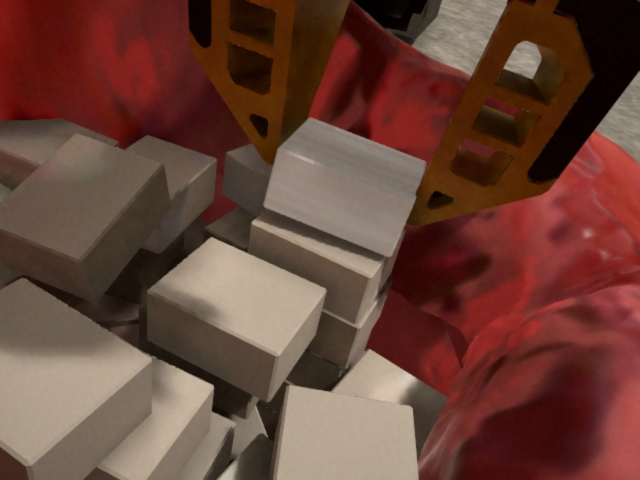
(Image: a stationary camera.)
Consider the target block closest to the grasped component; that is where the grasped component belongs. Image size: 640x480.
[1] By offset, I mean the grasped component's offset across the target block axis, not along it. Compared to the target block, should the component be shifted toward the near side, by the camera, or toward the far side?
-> Toward the near side, 4 mm.

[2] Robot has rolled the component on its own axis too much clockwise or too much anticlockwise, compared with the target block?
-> anticlockwise

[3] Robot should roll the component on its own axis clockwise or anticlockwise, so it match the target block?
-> clockwise

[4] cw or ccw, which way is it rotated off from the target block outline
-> ccw

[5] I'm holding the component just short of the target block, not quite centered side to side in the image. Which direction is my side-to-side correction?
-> Leftward.

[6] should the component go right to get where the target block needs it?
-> no

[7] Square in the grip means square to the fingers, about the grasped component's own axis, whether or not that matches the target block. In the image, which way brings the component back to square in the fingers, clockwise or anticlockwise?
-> clockwise

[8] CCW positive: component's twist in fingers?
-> +2°

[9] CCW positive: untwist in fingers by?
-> -2°

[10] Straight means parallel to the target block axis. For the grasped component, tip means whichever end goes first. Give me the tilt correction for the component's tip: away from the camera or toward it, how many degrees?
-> Away from the camera, 3°

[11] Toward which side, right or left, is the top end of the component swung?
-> right

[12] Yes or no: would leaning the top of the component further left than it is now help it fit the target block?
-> yes
